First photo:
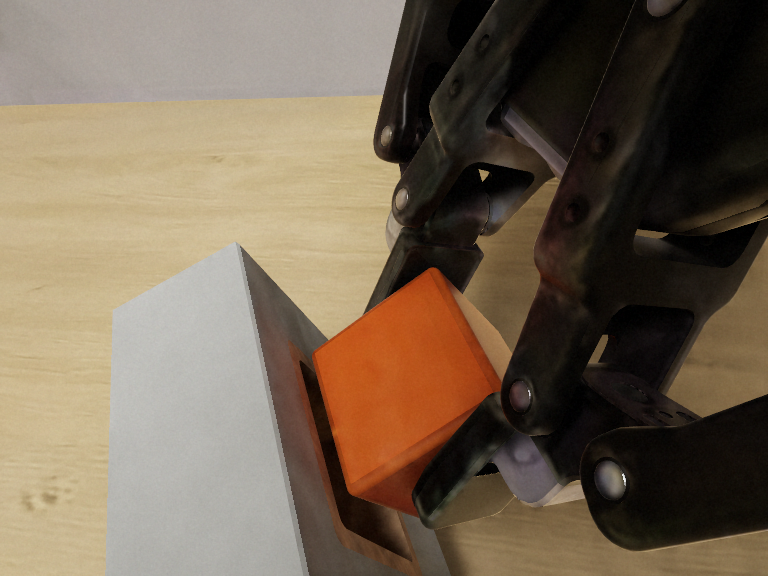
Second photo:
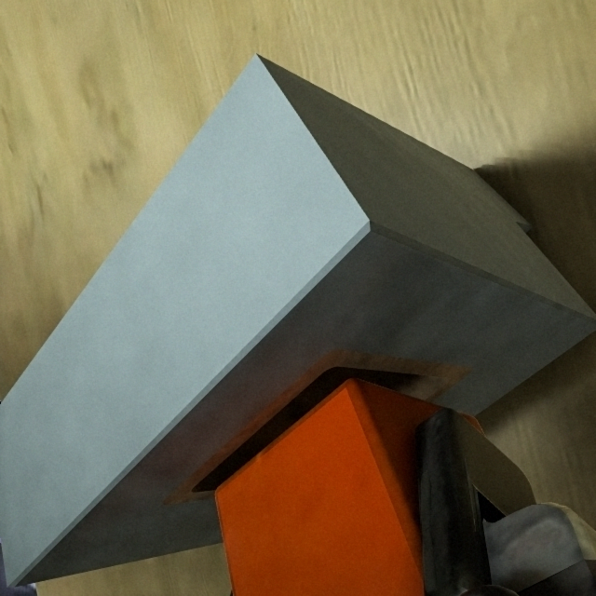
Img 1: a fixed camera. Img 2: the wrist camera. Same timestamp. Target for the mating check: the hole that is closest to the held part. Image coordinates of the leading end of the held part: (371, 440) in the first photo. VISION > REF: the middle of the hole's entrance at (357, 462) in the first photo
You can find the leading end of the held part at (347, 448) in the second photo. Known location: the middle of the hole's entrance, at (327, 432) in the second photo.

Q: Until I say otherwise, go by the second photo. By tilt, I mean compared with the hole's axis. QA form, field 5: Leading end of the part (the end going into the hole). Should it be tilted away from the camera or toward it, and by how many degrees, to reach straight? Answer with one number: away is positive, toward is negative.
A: -9°
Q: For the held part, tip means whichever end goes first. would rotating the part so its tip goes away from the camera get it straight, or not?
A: no
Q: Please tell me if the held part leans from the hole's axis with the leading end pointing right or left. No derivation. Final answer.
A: right
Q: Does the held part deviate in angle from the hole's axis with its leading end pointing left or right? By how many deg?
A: right, 6°
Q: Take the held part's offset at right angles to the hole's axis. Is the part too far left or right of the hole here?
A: right
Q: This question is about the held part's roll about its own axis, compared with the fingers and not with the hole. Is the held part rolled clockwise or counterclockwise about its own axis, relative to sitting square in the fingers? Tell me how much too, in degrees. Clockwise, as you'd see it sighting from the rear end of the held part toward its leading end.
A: counterclockwise, 1°
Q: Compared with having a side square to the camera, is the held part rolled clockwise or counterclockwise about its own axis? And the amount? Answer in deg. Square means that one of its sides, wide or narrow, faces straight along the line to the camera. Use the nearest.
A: counterclockwise, 35°
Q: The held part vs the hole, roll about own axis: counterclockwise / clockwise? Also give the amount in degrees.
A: clockwise, 1°
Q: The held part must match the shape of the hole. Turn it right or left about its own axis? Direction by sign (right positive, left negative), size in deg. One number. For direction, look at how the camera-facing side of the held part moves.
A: -1
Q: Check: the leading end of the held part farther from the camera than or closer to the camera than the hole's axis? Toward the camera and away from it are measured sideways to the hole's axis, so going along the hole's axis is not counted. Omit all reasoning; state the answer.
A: closer
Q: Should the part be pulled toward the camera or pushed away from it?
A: pushed
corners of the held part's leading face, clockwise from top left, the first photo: (306, 351), (389, 401), (435, 527), (345, 498)
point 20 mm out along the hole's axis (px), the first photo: (427, 426)
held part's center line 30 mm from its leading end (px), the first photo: (470, 377)
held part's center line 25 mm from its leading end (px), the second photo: (395, 578)
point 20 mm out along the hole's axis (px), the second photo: (372, 525)
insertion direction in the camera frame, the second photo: [-0.40, -0.76, 0.52]
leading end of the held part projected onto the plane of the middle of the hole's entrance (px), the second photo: (335, 424)
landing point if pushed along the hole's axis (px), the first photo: (352, 450)
